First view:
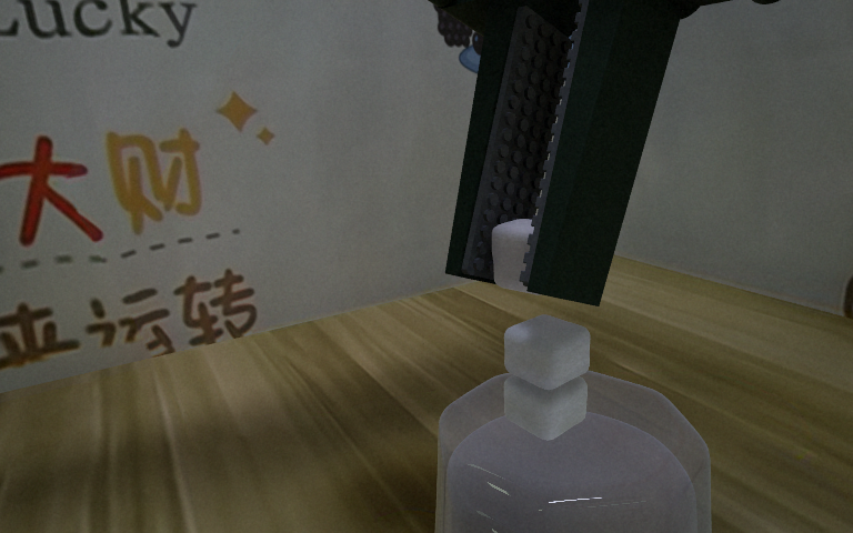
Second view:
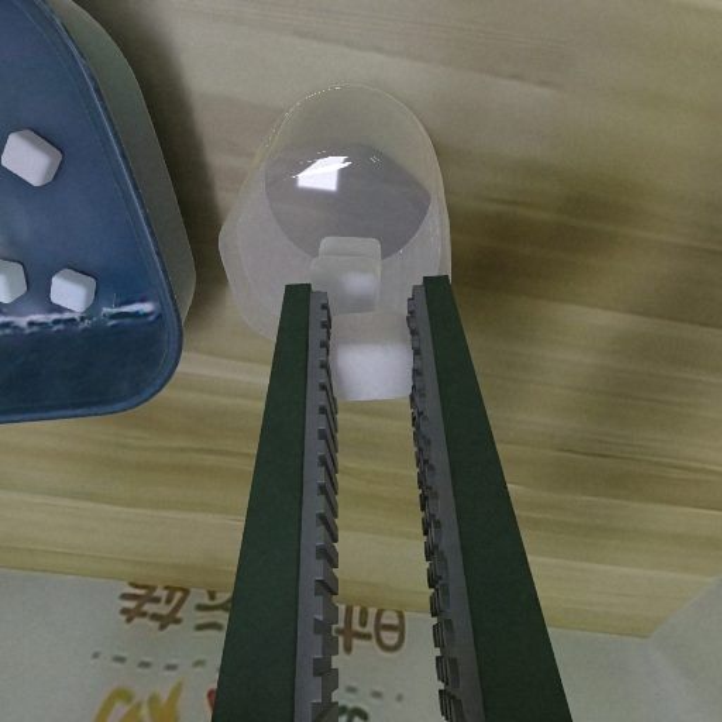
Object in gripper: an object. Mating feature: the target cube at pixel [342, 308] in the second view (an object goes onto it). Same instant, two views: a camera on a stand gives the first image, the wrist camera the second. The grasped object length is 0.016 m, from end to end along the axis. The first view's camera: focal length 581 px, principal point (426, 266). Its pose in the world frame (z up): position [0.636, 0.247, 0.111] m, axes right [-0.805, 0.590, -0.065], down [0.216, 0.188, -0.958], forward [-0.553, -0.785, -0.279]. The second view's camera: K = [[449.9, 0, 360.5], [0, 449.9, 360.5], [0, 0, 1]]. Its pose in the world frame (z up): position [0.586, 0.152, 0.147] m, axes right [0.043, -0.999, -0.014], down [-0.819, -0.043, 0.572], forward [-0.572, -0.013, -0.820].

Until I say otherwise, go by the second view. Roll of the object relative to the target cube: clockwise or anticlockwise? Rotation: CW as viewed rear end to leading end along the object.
Anticlockwise
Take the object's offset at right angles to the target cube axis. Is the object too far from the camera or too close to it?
Too far from the camera, by 1.4 mm.
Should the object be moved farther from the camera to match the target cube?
No
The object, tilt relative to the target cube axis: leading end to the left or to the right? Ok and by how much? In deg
1° left
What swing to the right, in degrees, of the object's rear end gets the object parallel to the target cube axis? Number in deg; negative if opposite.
-1
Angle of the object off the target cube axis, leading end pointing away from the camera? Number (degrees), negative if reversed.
1
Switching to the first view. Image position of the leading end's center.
(531, 287)
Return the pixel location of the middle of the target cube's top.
(546, 326)
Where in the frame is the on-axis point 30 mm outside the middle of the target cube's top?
(545, 205)
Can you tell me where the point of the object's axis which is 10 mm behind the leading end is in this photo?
(529, 248)
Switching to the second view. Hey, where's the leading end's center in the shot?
(369, 334)
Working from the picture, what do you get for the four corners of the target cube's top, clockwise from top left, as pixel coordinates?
(309, 276), (377, 279), (373, 337), (310, 335)
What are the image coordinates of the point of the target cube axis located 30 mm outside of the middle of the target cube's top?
(334, 390)
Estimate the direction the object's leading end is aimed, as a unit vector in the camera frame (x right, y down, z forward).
[-0.01, -0.56, 0.83]
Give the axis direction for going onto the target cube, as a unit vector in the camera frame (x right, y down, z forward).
[0.01, -0.57, 0.82]
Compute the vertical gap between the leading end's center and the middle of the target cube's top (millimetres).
8.3
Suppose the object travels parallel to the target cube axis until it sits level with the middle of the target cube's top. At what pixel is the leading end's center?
(369, 315)
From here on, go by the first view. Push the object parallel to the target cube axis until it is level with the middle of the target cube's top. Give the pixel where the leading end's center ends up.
(532, 318)
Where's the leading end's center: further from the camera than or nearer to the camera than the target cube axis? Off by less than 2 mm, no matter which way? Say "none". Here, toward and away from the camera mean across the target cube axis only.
Further
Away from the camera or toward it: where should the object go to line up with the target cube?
Toward it
